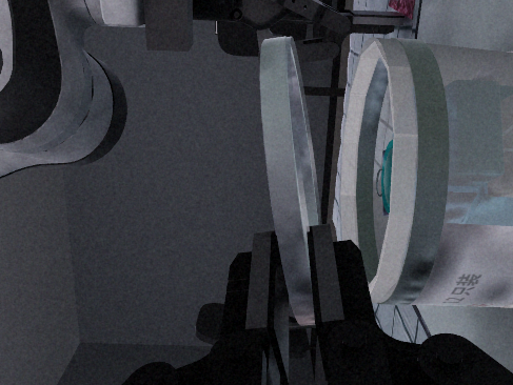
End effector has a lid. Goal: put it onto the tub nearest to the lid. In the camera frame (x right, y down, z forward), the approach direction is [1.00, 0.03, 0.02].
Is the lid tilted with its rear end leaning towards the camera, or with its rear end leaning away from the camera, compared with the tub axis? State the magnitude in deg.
Away, 9°
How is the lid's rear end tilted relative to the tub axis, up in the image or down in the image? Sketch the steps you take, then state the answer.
Leading end at [311, 180]
10 mm back along its center line: [284, 184]
If it were straight, that would be at [284, 179]
The difference has a component of 4.5 px down in the image
At about 2.74 px/mm, that's 4.5 / 2.74 = 1.6 mm
Its rear end leans asin(1.6 / 10) = 9° that way, so its leading end points up in the image
So: Down
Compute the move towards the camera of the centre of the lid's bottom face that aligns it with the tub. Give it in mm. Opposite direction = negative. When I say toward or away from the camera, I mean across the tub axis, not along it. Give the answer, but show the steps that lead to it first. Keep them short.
Leading end at [311, 180], tub at [361, 169]
Gap along the axis ≈ 19.9 mm
Pushed straight on, it lands at [366, 182]
Its miss has a component of 5.3 px towards the camera
Scale that way ≈ 0.55 px/mm
Offset = 5.3 / 0.55 = 9.6 mm
So: -9.6
